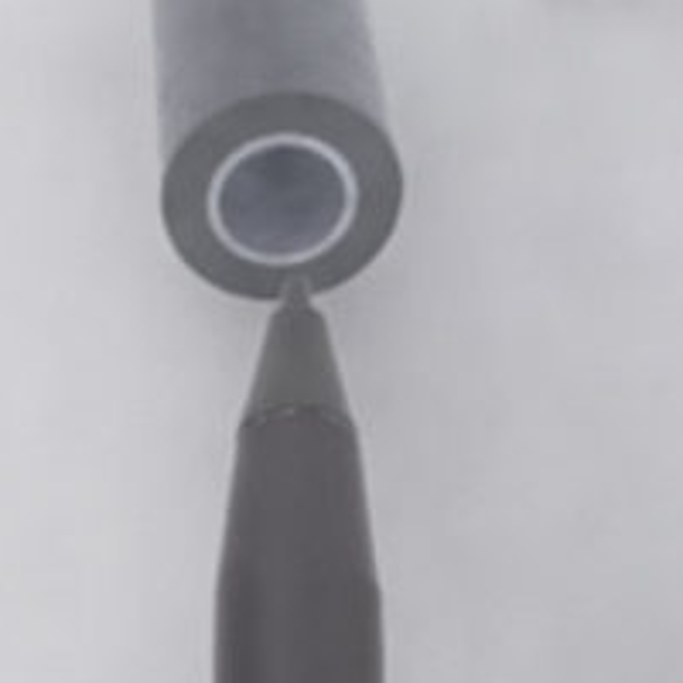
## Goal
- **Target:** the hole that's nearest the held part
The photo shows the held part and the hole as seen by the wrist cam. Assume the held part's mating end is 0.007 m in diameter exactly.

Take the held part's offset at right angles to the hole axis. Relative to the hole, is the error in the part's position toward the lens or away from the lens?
Toward the lens
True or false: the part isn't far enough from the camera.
True
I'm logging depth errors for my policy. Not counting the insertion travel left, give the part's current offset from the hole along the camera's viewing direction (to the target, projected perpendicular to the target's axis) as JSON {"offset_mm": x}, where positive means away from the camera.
{"offset_mm": -2.8}
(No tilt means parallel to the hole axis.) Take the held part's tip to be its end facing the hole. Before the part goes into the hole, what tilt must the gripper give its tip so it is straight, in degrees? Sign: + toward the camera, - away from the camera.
-14°
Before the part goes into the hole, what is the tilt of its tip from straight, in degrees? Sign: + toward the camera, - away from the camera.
+14°
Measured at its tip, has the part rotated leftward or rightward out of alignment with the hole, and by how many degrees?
Rightward, 5°
